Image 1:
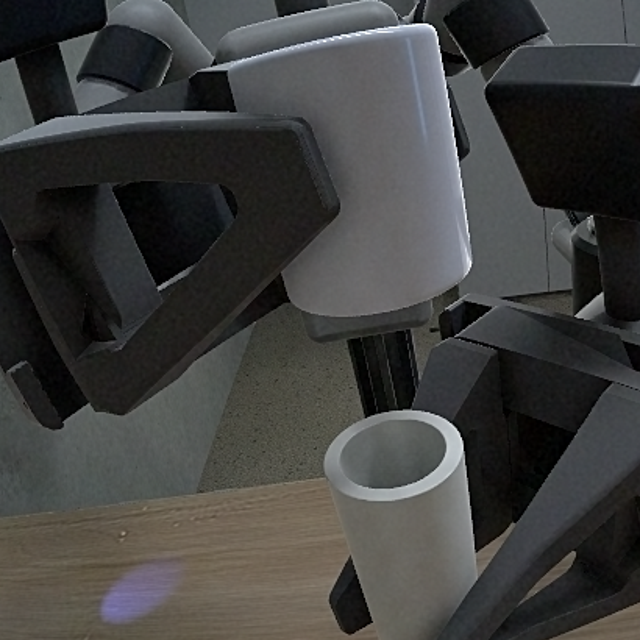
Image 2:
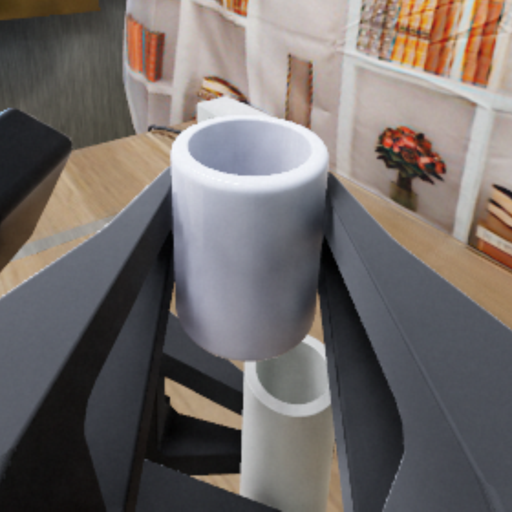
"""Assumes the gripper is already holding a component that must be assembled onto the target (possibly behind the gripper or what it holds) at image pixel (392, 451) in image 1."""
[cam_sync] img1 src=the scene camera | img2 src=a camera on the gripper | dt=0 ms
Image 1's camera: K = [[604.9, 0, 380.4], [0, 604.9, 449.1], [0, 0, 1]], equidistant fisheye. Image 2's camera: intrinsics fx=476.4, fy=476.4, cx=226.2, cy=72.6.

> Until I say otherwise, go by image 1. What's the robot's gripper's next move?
Shift the component 4 mm to the left and 15 mm nearer to the camera. Then slide it straight on.
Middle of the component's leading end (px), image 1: (379, 276)
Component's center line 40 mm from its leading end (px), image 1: (332, 54)
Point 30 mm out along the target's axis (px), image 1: (360, 302)
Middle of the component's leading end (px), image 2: (245, 302)
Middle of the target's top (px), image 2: (292, 368)
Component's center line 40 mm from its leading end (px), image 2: (249, 153)
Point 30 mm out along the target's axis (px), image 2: (298, 277)
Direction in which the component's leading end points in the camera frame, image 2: [-0.01, 0.95, 0.31]
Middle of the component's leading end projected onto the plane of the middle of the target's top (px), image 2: (242, 390)
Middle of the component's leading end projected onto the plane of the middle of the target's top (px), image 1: (404, 403)
